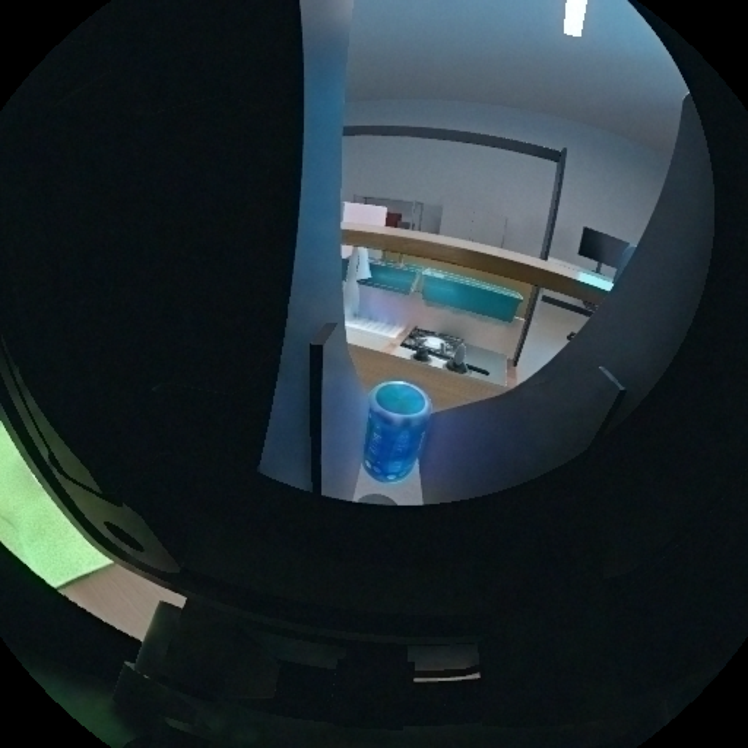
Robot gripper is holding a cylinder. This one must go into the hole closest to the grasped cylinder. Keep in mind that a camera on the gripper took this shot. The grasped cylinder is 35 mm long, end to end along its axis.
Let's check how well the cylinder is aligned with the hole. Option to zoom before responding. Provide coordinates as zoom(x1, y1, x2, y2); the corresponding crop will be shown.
zoom(270, 350, 480, 560)
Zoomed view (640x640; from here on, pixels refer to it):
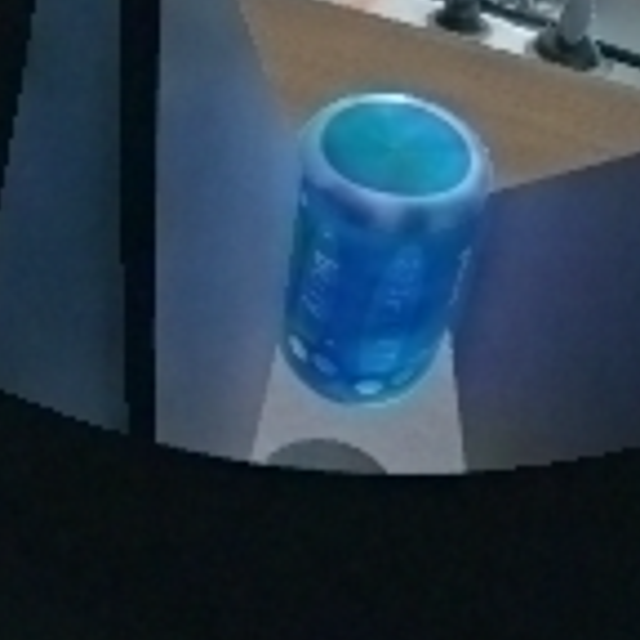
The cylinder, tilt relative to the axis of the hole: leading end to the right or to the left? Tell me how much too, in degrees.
1.2 degrees left
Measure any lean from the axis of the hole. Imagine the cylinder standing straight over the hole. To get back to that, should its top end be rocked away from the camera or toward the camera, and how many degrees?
Away from the camera, 6.6 degrees.
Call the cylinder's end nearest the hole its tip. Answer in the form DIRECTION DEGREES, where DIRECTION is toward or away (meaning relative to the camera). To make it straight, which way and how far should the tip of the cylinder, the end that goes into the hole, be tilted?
toward 6.6
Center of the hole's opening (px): [324, 497]
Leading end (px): [355, 346]
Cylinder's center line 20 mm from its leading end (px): [379, 243]
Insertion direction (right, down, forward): [-0.11, 0.86, 0.49]
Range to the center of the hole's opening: 15.4 cm
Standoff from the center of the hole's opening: 34.4 mm
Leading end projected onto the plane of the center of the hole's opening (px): [326, 495]
